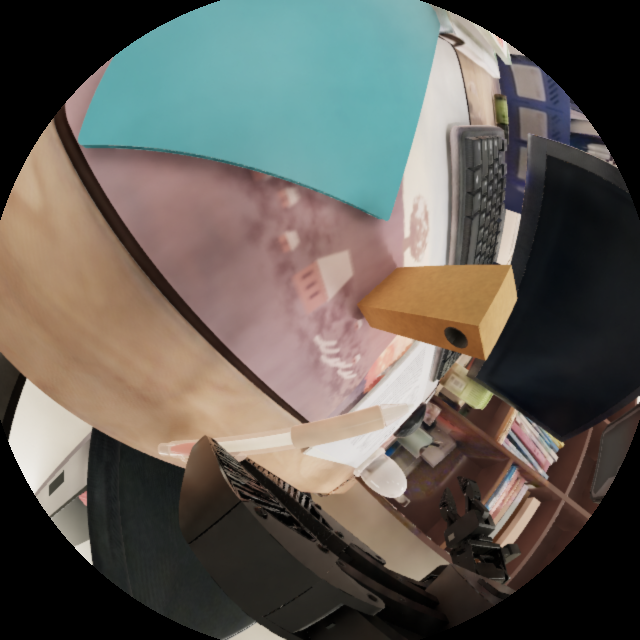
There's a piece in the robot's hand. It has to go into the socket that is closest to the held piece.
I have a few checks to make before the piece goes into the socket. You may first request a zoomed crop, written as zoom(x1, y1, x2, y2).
zoom(290, 280, 490, 480)
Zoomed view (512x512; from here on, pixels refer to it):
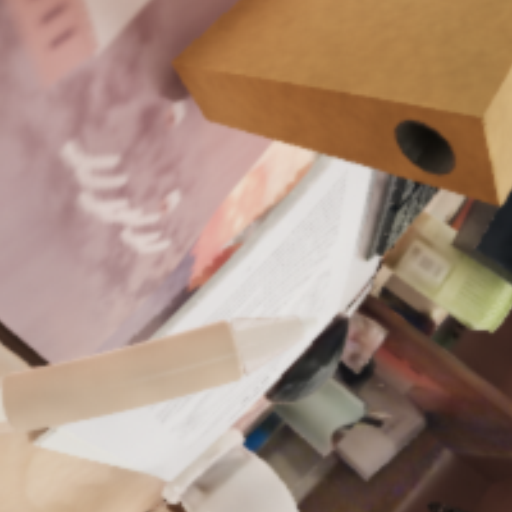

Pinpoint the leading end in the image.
[316, 321]

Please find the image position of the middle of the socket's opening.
[424, 148]

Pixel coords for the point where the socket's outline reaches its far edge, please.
[415, 162]

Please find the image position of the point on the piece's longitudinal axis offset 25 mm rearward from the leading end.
[166, 368]

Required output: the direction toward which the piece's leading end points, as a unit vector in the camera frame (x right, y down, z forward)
[0.95, -0.30, -0.09]

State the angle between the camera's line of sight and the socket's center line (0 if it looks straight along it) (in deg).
57

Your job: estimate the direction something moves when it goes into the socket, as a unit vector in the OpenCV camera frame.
[0.74, -0.64, 0.22]

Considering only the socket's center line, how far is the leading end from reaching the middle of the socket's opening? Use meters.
0.0352 m

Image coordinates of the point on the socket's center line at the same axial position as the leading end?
[302, 301]

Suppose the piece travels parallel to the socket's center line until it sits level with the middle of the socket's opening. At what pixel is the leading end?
[434, 170]

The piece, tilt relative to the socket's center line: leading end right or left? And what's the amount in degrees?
30° right

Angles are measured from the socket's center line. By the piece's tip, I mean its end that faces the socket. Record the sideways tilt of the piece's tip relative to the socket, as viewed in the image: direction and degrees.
Right, 30°

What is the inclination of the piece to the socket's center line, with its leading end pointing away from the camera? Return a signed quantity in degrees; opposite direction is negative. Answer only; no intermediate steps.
-3

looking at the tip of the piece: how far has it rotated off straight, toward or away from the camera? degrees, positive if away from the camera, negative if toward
-3°

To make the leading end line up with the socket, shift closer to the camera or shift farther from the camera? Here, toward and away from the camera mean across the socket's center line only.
closer

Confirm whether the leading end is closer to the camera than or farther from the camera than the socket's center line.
farther
